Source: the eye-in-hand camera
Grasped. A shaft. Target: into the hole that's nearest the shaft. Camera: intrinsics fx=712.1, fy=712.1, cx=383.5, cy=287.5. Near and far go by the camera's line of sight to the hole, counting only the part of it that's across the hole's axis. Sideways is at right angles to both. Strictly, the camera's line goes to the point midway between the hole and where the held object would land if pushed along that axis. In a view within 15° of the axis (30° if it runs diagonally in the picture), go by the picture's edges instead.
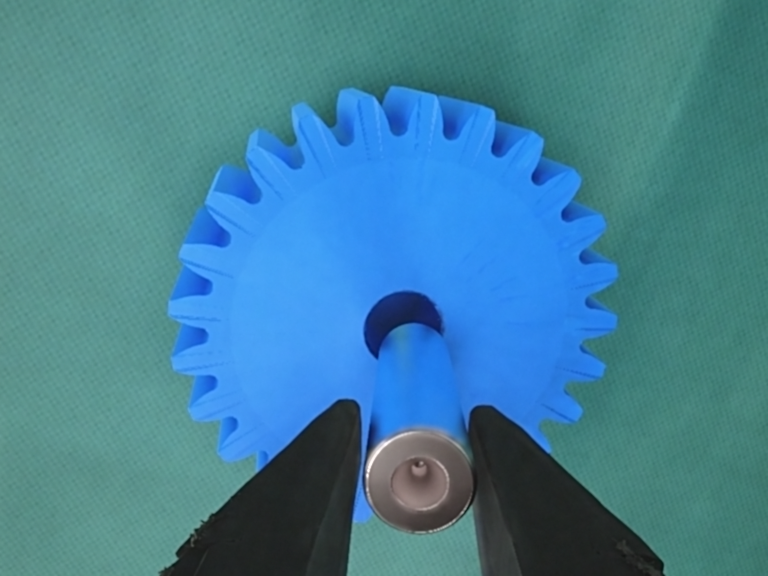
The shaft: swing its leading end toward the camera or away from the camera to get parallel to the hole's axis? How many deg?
12° toward
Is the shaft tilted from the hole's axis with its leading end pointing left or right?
right
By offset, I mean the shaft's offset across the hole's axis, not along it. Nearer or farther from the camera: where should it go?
nearer
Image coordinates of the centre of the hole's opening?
(404, 329)
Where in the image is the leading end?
(413, 356)
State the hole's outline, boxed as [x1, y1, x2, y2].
[366, 293, 441, 364]
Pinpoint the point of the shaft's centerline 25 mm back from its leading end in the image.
(416, 404)
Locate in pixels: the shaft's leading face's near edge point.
(399, 325)
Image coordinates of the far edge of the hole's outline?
(419, 360)
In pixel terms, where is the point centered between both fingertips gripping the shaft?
(415, 419)
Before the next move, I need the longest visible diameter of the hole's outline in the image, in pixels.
76
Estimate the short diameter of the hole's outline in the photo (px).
70
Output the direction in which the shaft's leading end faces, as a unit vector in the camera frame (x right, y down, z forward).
[0.03, -0.17, 0.99]
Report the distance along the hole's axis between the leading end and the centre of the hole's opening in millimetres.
4.9 mm
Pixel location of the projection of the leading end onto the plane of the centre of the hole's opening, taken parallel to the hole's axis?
(408, 345)
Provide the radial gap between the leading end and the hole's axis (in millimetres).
3.2
